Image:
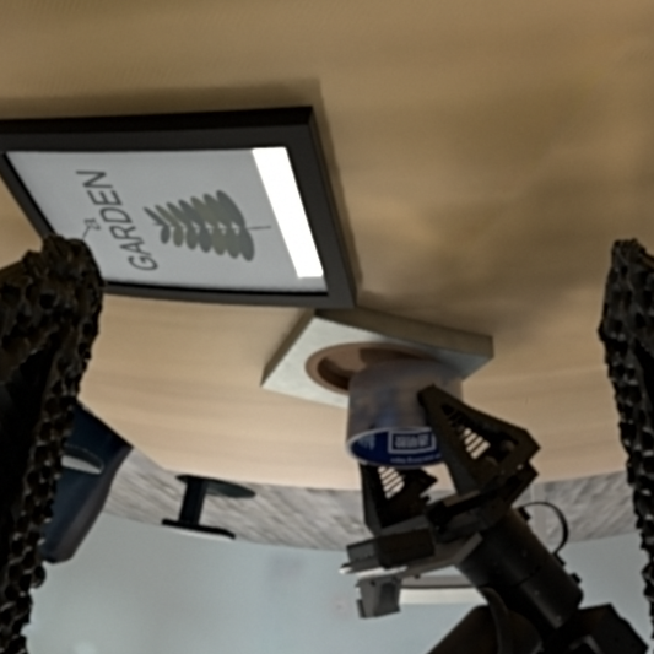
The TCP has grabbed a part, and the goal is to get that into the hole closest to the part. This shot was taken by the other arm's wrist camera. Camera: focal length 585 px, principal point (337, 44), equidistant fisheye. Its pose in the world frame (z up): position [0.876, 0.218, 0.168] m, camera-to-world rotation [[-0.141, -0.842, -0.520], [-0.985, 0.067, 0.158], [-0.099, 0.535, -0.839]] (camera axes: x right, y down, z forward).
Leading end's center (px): (405, 386)
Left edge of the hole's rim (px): (316, 370)
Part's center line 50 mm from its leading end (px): (405, 446)
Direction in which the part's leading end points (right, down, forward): [0.07, -0.47, 0.88]
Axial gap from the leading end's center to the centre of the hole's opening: 4.5 mm
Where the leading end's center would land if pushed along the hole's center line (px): (406, 381)

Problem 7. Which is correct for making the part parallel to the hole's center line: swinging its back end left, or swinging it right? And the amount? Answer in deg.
Left, 2 deg

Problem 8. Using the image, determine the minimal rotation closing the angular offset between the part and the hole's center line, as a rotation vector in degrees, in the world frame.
[-2, -4, 0]

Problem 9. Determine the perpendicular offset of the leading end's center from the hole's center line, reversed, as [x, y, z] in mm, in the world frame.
[14.1, 22.0, 0.0]

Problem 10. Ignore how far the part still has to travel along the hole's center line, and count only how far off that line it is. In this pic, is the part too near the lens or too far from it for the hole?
Too far

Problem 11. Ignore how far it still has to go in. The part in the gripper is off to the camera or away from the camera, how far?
Away from the camera, 12.0 mm.

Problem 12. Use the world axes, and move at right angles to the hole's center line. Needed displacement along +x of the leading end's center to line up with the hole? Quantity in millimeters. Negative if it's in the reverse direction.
14.1

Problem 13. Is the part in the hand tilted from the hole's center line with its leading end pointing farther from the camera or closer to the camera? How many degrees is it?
Farther, 4 deg

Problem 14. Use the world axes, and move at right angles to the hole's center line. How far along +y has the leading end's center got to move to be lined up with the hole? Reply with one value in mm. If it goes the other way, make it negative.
22.0
